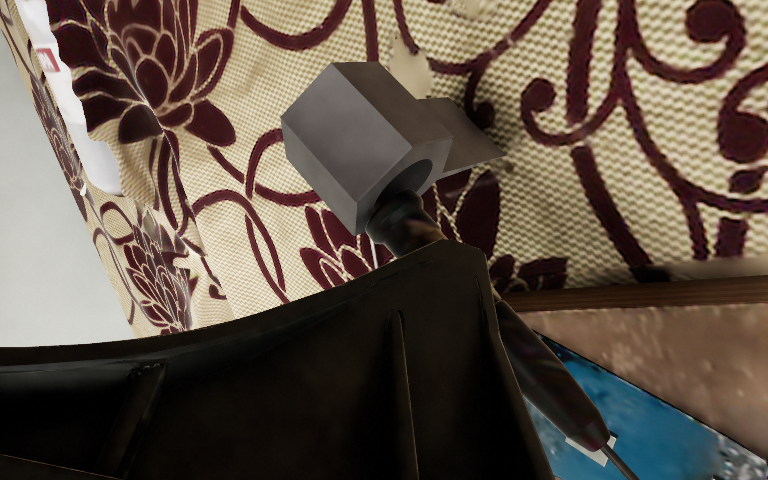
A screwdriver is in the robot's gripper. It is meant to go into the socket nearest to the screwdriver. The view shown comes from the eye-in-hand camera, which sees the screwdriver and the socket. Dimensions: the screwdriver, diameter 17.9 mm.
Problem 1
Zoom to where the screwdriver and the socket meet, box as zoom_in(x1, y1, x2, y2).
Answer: zoom_in(260, 110, 580, 430)
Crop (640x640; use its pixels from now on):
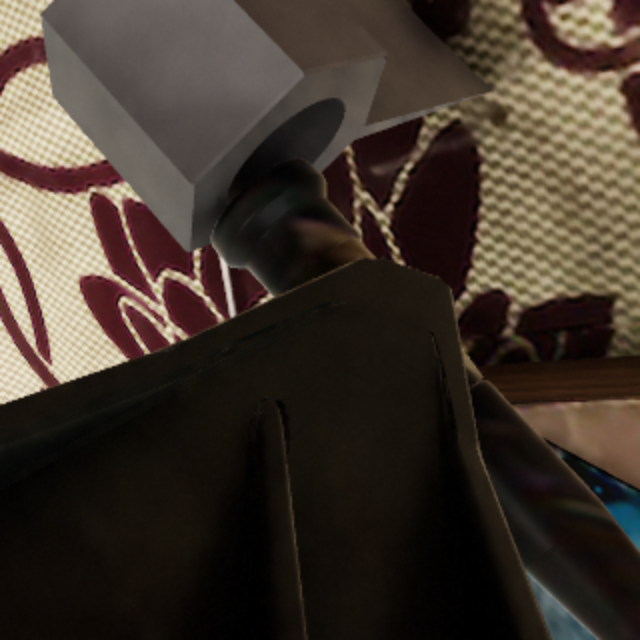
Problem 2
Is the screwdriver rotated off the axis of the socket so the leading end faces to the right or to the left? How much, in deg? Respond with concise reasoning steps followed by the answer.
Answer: Leading end at x=258, y=201
50 mm back along its center line: x=514, y=482
If it were straight, that would be at x=513, y=483
The difference has a component of 0.9 px to the right
At about 8.01 px/mm, that's 0.9 / 8.01 = 0.1 mm
Its back end leans asin(0.1 / 50) = 0° that way
=> 0°
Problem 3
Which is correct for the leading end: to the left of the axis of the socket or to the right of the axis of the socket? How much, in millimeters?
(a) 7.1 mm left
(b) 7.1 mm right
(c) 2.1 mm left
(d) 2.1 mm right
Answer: a
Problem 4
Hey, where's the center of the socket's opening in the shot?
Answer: x=286, y=156
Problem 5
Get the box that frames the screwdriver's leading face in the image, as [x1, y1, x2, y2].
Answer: [208, 155, 306, 246]
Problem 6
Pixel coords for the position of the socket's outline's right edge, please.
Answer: x=344, y=103
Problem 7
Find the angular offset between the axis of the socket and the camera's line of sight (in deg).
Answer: 71°
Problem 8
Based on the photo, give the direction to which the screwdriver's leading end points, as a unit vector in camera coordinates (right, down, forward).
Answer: [-0.64, -0.72, 0.28]
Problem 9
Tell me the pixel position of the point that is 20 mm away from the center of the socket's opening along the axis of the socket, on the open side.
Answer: x=383, y=260
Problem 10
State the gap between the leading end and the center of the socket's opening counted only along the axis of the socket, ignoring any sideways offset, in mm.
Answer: 2.2 mm
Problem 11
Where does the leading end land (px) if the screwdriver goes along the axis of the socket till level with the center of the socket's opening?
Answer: x=248, y=190
